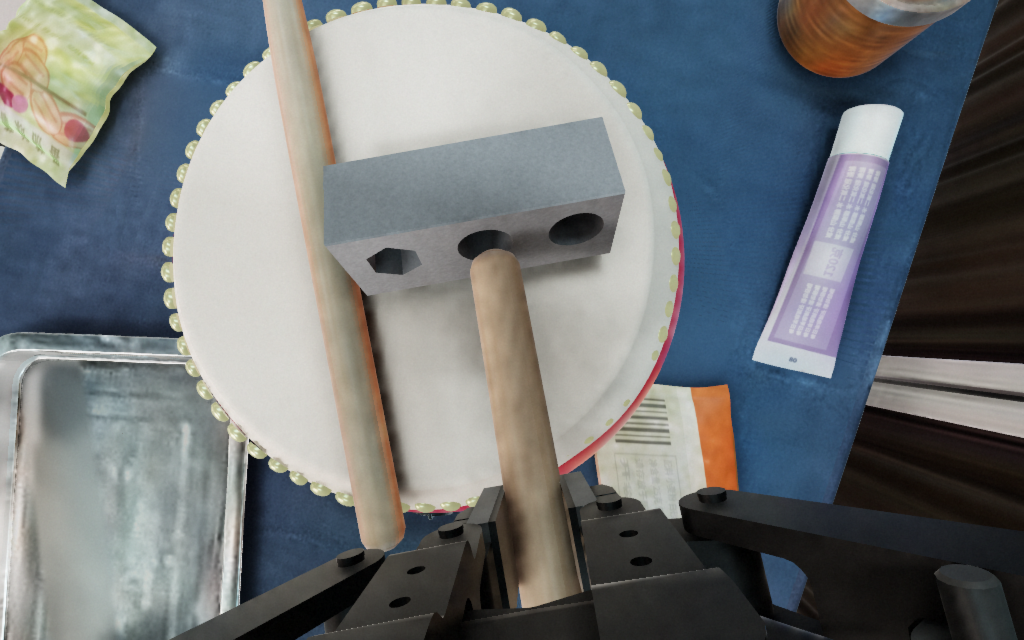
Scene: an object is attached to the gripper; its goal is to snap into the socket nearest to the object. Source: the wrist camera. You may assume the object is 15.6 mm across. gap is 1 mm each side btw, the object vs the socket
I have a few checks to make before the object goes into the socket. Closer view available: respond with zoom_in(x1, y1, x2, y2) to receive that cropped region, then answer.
zoom_in(340, 210, 570, 440)
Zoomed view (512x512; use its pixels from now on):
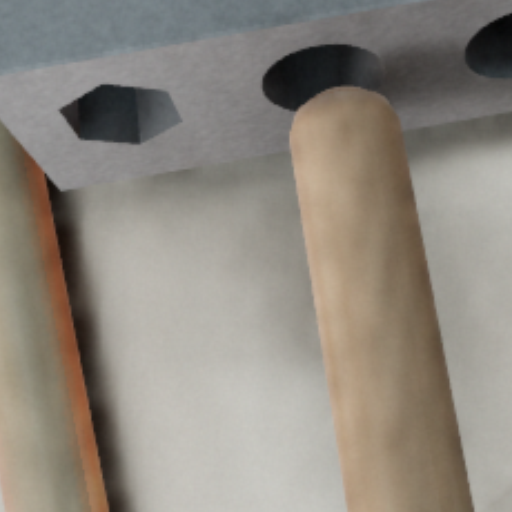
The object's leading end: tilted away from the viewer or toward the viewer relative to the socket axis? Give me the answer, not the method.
Toward
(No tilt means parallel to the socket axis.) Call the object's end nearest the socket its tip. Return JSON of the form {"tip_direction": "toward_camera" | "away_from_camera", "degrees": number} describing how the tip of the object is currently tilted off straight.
{"tip_direction": "toward_camera", "degrees": 6}
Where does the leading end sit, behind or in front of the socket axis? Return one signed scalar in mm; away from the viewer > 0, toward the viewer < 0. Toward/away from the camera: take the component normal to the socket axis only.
0.4
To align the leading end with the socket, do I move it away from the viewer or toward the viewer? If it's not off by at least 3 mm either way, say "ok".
ok
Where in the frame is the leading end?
(339, 98)
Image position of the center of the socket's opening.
(323, 80)
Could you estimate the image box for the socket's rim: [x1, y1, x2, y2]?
[261, 44, 385, 112]
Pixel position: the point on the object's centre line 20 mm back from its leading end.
(362, 232)
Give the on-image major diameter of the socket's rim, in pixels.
125
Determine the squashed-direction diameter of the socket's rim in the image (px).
66
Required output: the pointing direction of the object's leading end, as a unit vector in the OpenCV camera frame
[-0.17, -0.94, 0.29]
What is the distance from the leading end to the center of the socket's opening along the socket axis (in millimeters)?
3.1
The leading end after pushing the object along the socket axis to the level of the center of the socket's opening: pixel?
(336, 79)
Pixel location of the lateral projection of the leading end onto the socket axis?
(326, 99)
